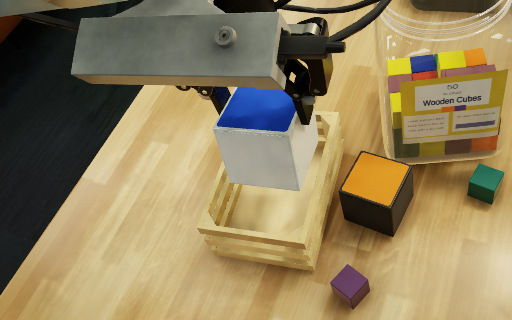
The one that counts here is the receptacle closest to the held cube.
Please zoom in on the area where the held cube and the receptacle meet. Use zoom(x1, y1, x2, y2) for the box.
zoom(170, 20, 460, 310)
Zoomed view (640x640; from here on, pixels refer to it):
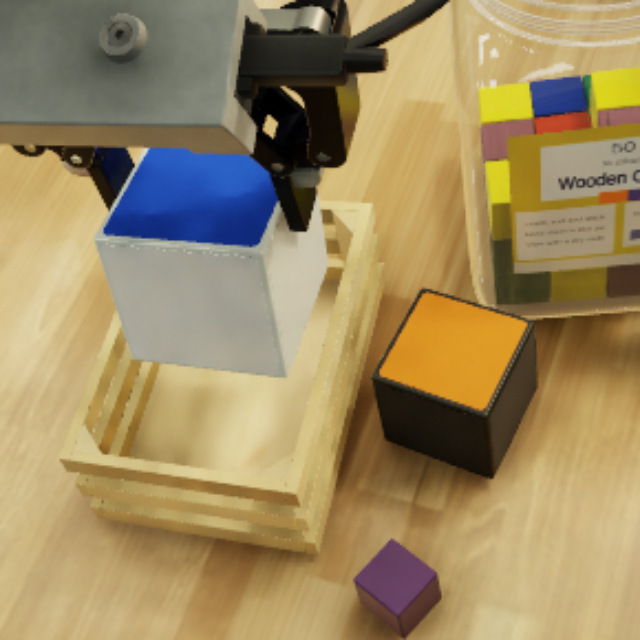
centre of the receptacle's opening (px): (221, 325)
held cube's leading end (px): (232, 312)
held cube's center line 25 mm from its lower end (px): (223, 271)
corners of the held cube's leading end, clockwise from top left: (184, 253), (329, 265), (287, 380), (131, 361)
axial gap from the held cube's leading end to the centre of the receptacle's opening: 19 mm
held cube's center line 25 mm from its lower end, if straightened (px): (220, 277)
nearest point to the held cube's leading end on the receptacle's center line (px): (212, 300)
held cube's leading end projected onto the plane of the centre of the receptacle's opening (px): (241, 337)
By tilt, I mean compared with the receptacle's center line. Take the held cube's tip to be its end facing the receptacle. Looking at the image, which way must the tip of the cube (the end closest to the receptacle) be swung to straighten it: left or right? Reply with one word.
right
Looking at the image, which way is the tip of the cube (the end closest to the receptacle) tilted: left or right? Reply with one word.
left
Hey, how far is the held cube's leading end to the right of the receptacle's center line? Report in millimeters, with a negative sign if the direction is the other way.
7
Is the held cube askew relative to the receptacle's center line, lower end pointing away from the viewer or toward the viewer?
toward
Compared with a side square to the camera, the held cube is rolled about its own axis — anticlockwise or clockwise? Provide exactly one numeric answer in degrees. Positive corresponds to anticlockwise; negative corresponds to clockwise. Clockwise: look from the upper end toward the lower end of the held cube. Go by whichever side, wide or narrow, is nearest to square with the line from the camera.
-26
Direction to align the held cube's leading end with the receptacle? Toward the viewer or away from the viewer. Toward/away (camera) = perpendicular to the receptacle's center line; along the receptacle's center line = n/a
away
